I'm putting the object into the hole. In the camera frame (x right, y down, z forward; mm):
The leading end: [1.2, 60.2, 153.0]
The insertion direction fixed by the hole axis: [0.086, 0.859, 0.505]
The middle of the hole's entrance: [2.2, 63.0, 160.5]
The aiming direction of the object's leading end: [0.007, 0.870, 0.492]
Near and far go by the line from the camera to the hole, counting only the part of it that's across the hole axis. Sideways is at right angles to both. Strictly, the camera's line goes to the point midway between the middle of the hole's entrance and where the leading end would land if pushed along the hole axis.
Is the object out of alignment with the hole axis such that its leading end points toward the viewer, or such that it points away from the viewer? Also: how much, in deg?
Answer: Toward, 1°

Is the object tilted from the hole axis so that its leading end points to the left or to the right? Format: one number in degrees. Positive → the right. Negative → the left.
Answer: -5

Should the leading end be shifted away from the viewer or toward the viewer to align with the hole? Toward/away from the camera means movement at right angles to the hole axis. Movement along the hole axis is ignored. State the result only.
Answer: Away

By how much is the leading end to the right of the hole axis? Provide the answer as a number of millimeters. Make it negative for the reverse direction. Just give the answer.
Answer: -1
